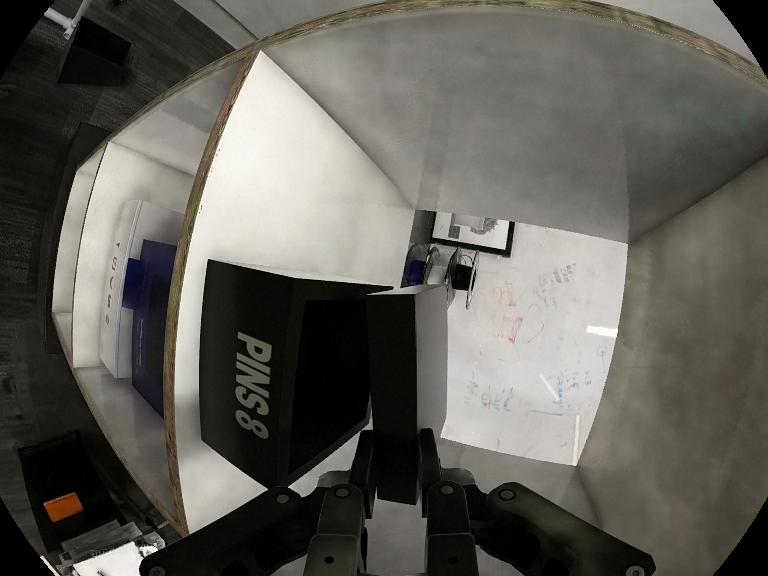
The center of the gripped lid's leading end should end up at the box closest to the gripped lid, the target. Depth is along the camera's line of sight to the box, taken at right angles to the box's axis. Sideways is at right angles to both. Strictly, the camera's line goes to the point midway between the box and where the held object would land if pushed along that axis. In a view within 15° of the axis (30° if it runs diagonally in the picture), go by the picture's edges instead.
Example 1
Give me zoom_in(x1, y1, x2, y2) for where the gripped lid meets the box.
zoom_in(110, 140, 500, 530)
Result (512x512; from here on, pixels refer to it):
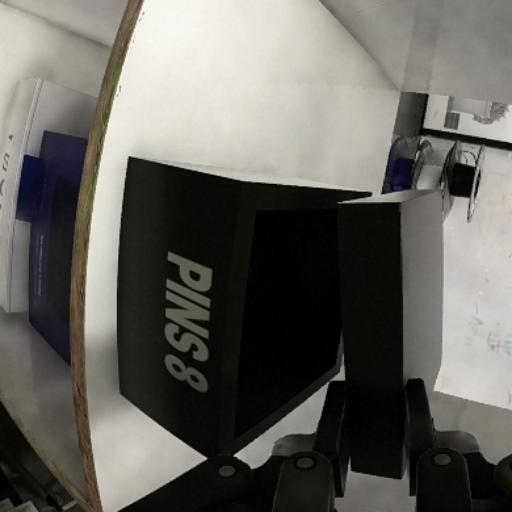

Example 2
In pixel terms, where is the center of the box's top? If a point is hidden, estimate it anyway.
(306, 311)

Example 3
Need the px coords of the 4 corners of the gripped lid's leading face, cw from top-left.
(336, 203), (407, 189), (410, 361), (350, 472)

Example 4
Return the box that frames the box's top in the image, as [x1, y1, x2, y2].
[218, 179, 372, 467]

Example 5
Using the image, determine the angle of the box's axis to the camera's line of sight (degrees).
65°

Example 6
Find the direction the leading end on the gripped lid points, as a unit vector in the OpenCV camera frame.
[-0.94, 0.02, 0.33]

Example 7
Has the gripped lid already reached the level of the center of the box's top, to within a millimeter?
no

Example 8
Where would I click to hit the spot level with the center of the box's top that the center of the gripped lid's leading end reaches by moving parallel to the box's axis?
(334, 294)

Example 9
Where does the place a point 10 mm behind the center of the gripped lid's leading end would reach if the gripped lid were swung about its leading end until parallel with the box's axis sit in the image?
(407, 315)

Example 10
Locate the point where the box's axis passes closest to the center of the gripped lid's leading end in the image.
(364, 330)

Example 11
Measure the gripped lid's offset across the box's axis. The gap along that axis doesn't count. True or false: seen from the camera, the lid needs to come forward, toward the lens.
True

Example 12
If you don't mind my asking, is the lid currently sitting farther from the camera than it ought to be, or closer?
farther

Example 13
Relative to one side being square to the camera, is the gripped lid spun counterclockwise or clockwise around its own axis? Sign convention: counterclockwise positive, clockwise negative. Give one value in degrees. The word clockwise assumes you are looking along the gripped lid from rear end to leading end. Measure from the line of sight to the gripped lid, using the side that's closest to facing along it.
20

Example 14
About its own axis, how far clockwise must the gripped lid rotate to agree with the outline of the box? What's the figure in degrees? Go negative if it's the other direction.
4

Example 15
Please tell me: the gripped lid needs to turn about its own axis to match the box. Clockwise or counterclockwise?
clockwise

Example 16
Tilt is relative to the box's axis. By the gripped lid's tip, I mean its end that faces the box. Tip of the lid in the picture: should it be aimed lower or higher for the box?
higher
